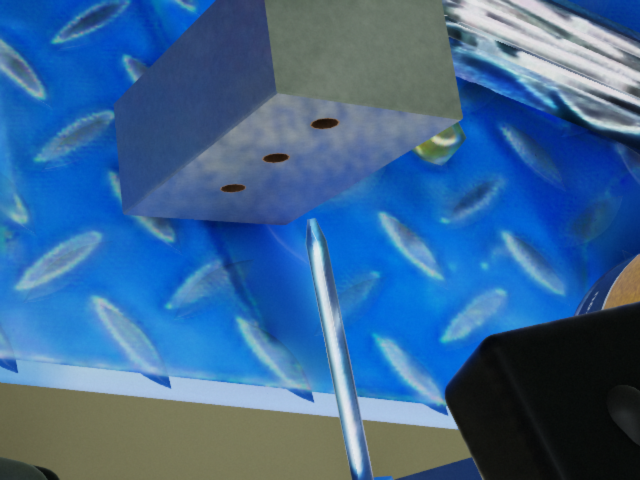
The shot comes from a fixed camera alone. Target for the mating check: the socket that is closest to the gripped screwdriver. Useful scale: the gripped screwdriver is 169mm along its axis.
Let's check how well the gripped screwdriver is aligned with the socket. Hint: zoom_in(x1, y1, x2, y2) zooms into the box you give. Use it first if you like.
zoom_in(160, 80, 420, 340)
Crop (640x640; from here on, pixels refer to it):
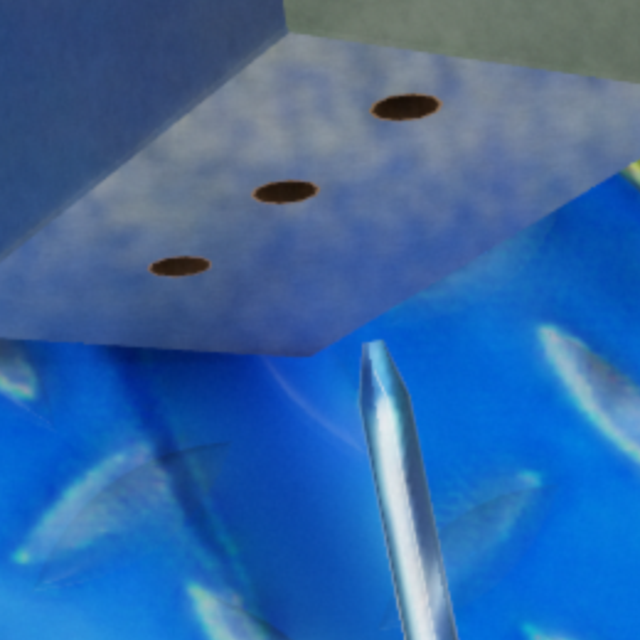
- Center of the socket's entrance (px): [285, 192]
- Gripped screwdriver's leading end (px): [372, 341]
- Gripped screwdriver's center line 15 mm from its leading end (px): [399, 475]
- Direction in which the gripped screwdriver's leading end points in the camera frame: [-0.20, -0.98, 0.08]
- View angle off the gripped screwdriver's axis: 84°
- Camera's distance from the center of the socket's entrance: 29.3 cm
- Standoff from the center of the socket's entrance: 1.8 cm
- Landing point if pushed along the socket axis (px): [351, 187]
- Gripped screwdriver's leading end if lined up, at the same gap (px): [305, 347]
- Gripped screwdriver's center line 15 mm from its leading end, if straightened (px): [390, 473]
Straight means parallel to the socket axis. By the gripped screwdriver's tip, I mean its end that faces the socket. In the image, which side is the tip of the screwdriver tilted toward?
Left
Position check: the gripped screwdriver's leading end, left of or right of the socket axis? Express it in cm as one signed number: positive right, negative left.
0.7
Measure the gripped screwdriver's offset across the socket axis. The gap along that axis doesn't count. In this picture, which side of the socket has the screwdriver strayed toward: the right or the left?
It has strayed toward the right.
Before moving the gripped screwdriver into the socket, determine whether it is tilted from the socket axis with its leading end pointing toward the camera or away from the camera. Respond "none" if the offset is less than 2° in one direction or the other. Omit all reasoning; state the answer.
Toward
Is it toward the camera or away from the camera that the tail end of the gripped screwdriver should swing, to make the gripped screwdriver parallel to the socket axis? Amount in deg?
Toward, 11°
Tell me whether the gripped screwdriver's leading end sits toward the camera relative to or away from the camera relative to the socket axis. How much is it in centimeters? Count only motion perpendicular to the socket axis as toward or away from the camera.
Away, 0.1 cm
